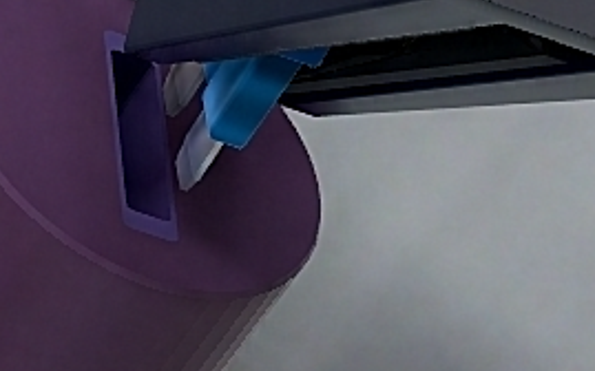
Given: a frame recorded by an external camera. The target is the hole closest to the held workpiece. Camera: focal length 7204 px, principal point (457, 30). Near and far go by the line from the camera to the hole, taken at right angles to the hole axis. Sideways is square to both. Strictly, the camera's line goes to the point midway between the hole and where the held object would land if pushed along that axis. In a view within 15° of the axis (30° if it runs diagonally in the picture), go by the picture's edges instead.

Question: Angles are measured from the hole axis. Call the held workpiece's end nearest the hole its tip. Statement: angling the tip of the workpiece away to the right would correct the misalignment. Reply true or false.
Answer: false
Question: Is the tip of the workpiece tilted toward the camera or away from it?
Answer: toward
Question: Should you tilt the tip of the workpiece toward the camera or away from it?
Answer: away
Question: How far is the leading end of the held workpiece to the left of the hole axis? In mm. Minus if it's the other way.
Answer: -2
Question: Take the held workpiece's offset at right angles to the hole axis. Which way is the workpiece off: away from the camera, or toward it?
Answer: toward
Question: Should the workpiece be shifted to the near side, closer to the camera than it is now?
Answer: No
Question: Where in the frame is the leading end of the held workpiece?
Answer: (174, 139)
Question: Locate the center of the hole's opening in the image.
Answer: (140, 134)
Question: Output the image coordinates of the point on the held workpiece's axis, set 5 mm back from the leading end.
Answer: (203, 93)
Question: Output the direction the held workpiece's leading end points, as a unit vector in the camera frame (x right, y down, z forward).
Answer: [-0.48, 0.73, 0.49]
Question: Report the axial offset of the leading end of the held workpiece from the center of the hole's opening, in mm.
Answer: 4 mm
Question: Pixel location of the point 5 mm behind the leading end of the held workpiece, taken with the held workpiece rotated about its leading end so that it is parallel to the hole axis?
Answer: (204, 97)
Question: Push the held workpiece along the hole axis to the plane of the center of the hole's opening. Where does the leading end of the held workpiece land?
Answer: (148, 175)
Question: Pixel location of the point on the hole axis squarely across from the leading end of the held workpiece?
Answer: (166, 98)
